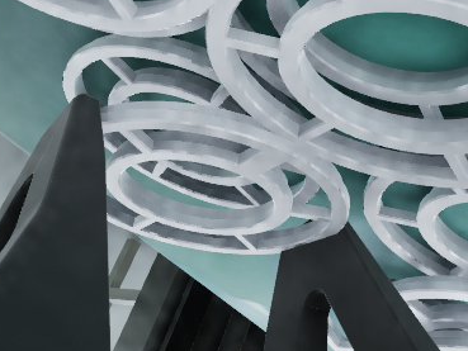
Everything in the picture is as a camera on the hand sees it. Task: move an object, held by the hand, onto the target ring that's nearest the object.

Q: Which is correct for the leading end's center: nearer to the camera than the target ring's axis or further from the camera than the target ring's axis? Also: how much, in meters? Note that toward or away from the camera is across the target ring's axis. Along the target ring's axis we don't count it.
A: Nearer, 0.0045 m

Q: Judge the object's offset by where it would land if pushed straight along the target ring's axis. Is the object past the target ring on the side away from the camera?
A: No
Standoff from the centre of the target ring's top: 0.0075 m
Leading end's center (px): [200, 175]
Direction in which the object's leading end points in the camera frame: [0.17, -0.82, 0.55]
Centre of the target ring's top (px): [186, 138]

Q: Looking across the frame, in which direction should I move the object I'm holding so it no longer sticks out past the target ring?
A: To the left.

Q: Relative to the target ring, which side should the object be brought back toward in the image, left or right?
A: Left

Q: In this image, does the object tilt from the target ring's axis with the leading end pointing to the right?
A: No

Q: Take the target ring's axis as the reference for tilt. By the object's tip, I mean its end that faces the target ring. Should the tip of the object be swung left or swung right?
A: It should be swung right.
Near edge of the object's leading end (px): [233, 109]
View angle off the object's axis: 65°
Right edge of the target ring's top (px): [314, 198]
